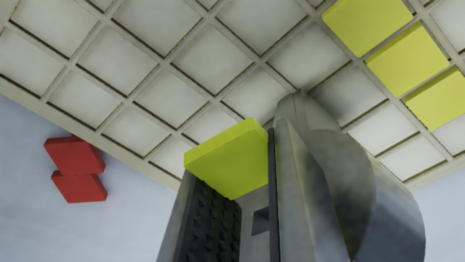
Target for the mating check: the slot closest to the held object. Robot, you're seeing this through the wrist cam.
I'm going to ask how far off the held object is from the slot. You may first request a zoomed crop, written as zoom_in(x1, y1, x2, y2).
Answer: zoom_in(160, 12, 410, 262)
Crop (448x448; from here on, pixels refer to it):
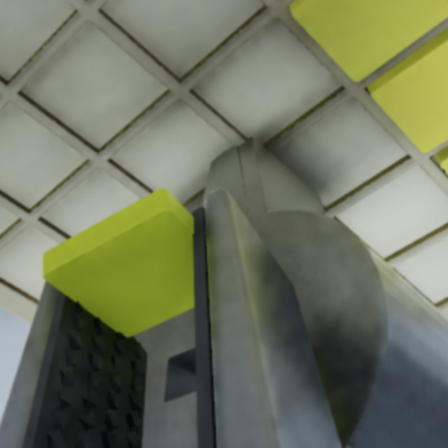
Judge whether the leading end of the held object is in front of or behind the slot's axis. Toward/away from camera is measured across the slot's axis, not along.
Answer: In front
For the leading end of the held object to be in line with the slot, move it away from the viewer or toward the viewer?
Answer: Away
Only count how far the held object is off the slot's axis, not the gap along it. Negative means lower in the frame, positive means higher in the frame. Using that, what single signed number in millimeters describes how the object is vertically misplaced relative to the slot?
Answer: +4.9 mm
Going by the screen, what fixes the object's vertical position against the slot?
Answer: Bring it lower
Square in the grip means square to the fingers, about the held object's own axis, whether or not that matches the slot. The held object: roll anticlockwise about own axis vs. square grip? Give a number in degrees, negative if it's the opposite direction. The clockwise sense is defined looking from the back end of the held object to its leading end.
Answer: 1
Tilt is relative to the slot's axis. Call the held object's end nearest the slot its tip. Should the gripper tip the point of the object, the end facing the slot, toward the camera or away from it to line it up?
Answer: Toward the camera
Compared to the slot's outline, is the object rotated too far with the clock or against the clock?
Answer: against
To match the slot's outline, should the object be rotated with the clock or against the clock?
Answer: with
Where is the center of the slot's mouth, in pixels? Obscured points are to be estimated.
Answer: [220, 359]
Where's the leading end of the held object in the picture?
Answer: [180, 302]
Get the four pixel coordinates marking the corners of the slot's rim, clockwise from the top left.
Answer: [168, 358], [283, 312], [284, 360], [163, 402]
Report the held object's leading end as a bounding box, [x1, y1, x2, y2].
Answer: [123, 263, 243, 339]
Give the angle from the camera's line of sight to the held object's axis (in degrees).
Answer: 42°
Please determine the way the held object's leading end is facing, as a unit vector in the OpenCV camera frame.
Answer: [0.56, 0.53, 0.63]
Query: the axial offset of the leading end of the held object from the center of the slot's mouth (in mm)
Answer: 17.2 mm
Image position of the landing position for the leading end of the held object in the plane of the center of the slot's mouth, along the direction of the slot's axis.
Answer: [241, 343]
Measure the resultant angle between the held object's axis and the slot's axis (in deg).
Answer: 14°
